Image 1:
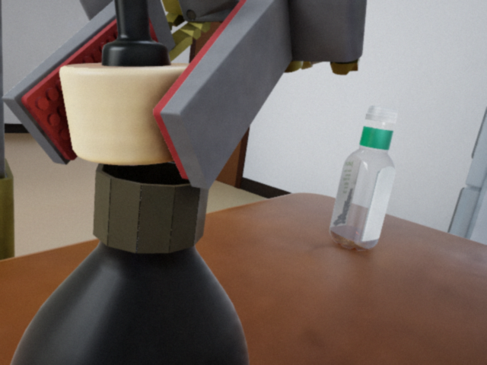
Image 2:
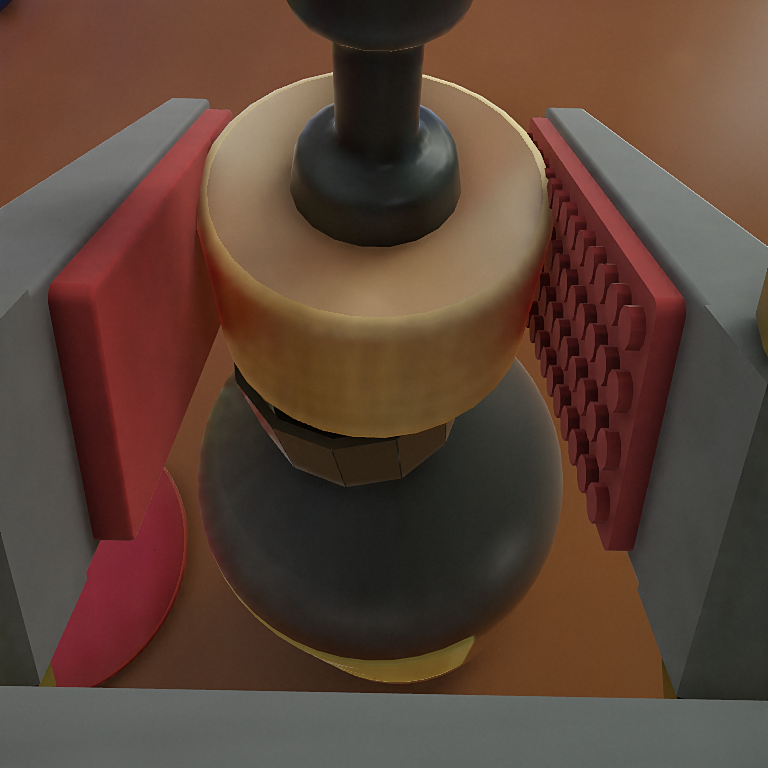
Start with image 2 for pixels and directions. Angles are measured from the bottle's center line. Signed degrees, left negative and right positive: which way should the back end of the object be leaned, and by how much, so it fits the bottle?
-6.0°
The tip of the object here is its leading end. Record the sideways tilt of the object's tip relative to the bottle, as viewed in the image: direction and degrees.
Left, 6.0°
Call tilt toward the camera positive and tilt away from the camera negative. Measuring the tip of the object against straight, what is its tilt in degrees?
+8.8°
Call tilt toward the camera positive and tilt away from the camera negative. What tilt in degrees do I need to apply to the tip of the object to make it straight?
-8.8°
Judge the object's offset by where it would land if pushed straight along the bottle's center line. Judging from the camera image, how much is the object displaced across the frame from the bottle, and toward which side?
4 mm toward the right
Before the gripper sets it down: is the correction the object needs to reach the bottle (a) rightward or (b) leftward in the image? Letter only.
b
